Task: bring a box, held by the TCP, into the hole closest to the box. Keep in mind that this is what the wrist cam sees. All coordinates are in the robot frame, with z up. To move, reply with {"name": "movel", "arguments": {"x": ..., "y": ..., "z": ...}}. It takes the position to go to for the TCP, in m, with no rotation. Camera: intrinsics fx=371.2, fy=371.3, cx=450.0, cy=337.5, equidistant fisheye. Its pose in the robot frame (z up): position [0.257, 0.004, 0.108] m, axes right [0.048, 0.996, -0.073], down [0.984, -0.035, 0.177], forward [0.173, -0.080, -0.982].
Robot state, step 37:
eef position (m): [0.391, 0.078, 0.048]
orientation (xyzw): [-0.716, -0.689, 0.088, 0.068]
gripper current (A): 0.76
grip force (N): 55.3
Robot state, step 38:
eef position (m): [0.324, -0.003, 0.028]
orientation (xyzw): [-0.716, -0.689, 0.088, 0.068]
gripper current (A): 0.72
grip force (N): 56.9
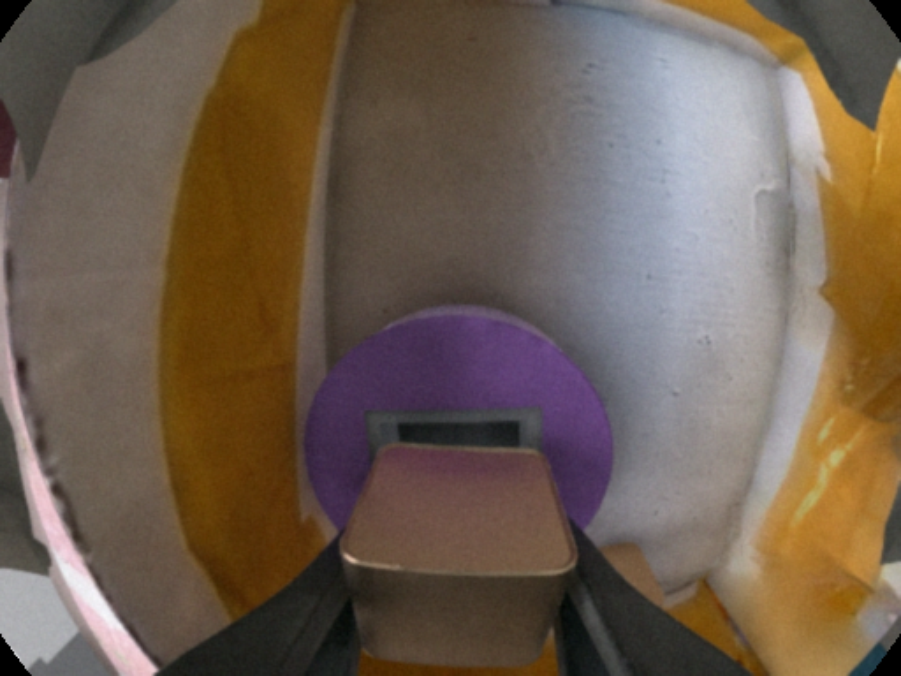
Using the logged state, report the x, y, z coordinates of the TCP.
[0.324, -0.003, 0.028]
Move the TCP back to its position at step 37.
{"name": "movel", "arguments": {"x": 0.391, "y": 0.078, "z": 0.048}}
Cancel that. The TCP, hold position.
{"name": "movel", "arguments": {"x": 0.324, "y": -0.003, "z": 0.028}}
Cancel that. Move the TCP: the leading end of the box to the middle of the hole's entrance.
{"name": "movel", "arguments": {"x": 0.324, "y": -0.005, "z": 0.016}}
